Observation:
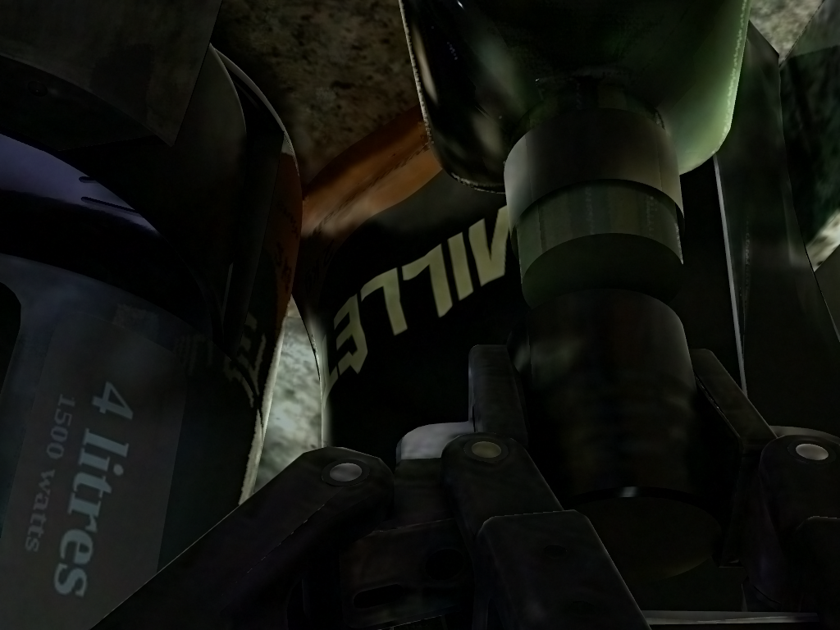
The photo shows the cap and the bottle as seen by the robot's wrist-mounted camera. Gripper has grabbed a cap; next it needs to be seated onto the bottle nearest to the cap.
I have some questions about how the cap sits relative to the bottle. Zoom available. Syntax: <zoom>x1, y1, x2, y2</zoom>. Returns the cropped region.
<zoom>340, 130, 840, 630</zoom>
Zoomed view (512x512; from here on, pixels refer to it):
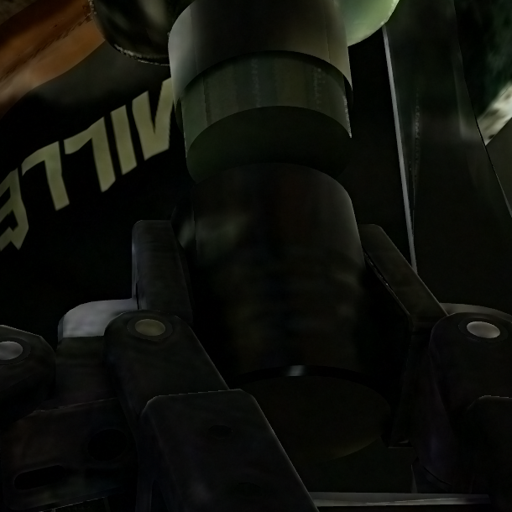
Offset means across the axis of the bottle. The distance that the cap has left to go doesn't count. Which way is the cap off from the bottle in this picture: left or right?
left
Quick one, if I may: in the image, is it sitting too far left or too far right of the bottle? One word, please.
left
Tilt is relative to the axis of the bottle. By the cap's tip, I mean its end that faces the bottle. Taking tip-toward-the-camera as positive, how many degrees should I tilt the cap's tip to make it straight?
5 degrees
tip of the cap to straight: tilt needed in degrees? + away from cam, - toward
-5°
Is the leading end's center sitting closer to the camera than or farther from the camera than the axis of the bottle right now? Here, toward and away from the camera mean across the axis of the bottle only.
farther
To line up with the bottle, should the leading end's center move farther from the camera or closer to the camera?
closer
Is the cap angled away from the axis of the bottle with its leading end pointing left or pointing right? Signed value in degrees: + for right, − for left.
-2
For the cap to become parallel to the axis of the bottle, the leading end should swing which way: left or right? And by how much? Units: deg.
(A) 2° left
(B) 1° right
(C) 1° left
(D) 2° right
D
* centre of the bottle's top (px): (268, 158)
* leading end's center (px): (260, 222)
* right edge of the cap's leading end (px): (353, 211)
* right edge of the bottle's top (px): (353, 149)
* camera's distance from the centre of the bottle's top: 16.3 cm
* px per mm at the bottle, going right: 6.1
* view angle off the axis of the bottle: 54°
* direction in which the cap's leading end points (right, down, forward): [0.01, -0.76, 0.65]
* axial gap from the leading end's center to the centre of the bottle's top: 7 mm
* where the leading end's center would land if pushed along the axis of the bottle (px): (256, 186)
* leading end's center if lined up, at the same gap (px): (272, 194)
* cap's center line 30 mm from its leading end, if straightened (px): (276, 388)
